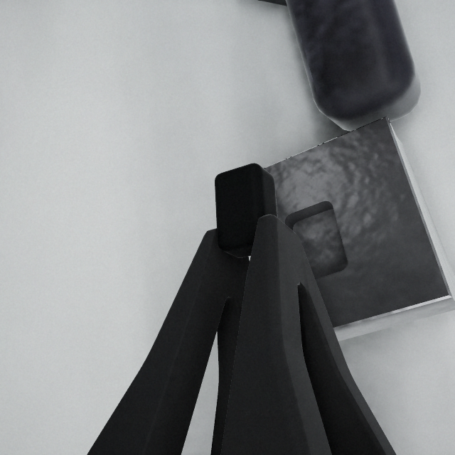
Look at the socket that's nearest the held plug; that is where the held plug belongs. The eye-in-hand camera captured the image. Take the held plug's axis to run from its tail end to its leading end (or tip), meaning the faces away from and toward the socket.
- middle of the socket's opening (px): (314, 240)
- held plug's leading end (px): (256, 217)
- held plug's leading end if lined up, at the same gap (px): (270, 198)
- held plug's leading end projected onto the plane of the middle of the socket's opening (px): (303, 256)
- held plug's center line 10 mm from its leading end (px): (235, 204)
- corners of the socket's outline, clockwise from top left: (283, 216), (330, 198), (349, 268), (298, 284)
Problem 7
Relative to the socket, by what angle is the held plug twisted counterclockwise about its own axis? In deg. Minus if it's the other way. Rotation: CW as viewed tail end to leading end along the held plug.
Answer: -8
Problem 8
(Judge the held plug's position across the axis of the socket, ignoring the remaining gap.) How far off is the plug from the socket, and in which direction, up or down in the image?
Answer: 4.0 mm down
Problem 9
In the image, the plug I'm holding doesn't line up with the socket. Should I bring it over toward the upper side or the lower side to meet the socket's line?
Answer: upper
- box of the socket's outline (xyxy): [283, 198, 349, 284]
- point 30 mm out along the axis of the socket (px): (270, 198)
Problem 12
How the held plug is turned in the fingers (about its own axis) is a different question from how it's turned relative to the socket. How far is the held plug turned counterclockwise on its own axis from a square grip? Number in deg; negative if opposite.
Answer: 0
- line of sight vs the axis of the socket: 28°
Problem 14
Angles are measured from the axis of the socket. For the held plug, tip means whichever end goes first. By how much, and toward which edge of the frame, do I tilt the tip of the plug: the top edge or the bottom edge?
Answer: 4° toward the bottom edge
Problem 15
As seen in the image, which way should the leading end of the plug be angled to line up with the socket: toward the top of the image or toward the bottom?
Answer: bottom
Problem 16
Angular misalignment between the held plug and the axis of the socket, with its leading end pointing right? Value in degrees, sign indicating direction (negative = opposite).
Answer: 2
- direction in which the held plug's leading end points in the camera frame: [0.51, 0.28, 0.82]
